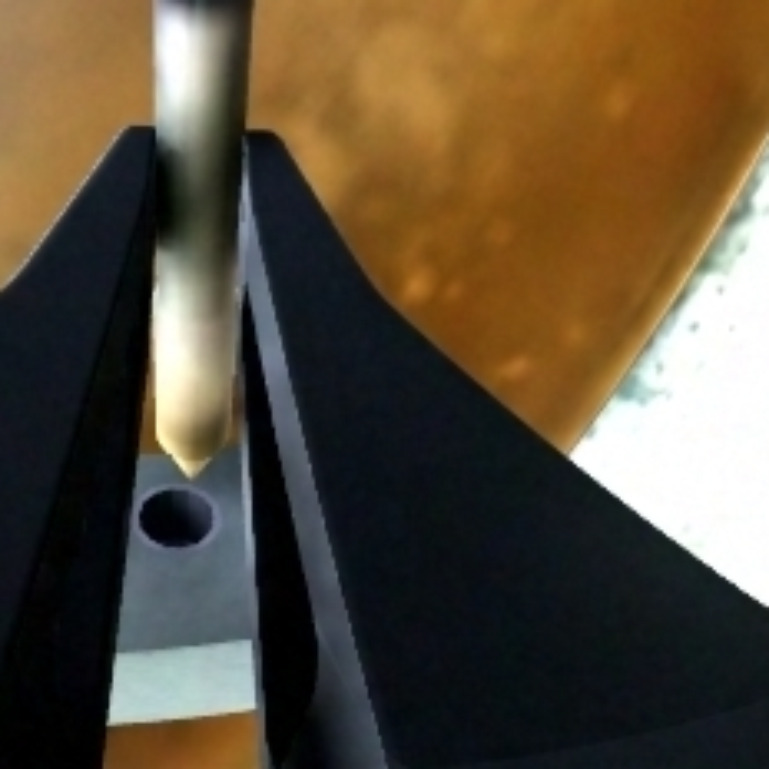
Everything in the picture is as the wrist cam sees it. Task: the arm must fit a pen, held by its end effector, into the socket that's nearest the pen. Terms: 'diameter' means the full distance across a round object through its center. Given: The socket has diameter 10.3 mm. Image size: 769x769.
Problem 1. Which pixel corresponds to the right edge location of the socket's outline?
(214, 517)
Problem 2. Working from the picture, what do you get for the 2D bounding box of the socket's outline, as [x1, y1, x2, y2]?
[139, 488, 213, 547]
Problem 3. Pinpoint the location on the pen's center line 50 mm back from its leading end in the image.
(196, 269)
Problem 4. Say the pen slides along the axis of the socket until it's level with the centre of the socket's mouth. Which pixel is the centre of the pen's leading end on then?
(191, 483)
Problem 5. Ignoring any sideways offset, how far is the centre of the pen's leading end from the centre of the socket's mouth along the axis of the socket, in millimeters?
3 mm
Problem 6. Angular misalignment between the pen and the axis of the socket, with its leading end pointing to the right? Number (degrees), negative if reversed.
-1
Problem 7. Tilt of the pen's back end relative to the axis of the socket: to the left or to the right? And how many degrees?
right, 1°
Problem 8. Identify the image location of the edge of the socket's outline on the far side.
(175, 488)
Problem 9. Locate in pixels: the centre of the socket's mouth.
(176, 517)
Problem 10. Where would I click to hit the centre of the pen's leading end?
(191, 475)
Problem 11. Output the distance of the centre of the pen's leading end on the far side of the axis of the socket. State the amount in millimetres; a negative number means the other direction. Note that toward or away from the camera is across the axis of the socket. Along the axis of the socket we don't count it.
+6
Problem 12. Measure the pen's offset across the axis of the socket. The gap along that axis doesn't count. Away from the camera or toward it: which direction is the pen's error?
Away from the camera.
